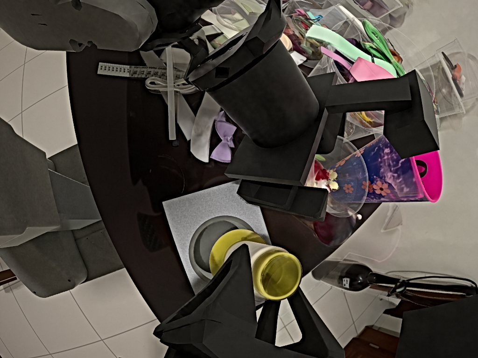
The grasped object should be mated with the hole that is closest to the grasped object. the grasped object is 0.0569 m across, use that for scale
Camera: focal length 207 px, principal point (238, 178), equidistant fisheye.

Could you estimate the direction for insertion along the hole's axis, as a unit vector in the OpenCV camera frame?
[-0.30, 0.18, 0.94]
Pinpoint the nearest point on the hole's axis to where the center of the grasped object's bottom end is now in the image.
(228, 253)
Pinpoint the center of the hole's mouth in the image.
(225, 251)
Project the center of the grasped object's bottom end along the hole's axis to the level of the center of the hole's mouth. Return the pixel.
(237, 258)
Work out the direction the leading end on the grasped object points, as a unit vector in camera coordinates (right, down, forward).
[-0.33, 0.23, 0.92]
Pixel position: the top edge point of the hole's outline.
(225, 220)
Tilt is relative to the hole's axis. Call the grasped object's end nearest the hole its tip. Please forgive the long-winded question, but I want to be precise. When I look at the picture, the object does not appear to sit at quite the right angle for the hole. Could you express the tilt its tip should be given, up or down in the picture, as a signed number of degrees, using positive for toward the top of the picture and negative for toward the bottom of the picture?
+3°
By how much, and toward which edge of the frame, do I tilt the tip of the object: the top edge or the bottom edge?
3° toward the top edge
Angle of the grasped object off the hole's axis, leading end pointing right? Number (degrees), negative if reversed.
-2
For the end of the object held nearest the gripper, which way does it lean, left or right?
right
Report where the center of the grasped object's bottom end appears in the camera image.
(241, 260)
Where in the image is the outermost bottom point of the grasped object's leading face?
(241, 290)
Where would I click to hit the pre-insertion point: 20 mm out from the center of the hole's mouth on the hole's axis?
(231, 255)
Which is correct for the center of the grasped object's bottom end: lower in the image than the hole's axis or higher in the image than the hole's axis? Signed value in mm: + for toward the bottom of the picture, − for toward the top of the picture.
6.9
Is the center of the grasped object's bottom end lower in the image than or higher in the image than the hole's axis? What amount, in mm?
Lower, 6.9 mm
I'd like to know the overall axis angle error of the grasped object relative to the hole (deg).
3°
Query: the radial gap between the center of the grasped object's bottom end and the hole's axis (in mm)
13.3 mm
